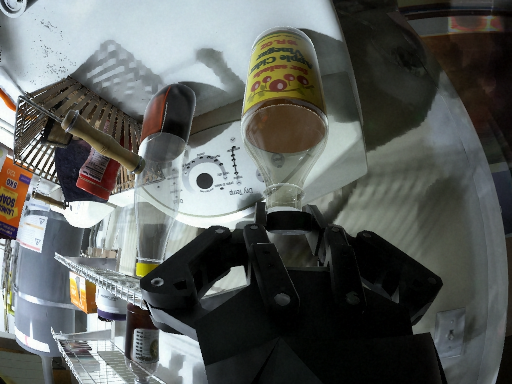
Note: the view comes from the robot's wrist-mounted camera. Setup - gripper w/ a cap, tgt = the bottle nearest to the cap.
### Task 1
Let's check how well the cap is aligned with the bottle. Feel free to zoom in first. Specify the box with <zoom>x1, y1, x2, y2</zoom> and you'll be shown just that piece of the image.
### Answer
<zoom>240, 160, 340, 260</zoom>
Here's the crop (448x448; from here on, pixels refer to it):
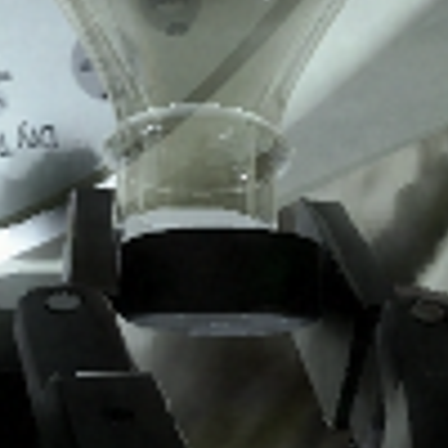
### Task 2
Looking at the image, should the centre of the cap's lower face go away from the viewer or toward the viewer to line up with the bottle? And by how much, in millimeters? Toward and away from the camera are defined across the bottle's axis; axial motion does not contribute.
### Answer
Unclear from this view: somewhere between 4.0 mm toward and 6.0 mm away. A closer look or another angle would help.
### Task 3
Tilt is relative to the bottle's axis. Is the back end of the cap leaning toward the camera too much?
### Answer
No
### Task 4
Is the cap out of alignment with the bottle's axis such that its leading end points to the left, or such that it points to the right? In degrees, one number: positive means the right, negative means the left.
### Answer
-0.2
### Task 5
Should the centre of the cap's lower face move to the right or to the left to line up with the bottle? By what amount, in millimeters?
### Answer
Left, 4.0 mm
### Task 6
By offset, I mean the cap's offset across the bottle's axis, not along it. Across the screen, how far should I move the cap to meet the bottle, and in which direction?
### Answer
4.0 mm to the left
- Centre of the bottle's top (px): [195, 232]
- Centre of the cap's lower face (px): [221, 247]
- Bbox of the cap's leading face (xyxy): [121, 225, 321, 265]
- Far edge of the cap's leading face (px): [220, 265]
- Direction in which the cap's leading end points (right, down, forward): [0.05, -0.95, 0.29]
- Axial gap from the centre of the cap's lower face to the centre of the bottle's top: 1.5 mm
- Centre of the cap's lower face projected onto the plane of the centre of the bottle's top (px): [221, 237]
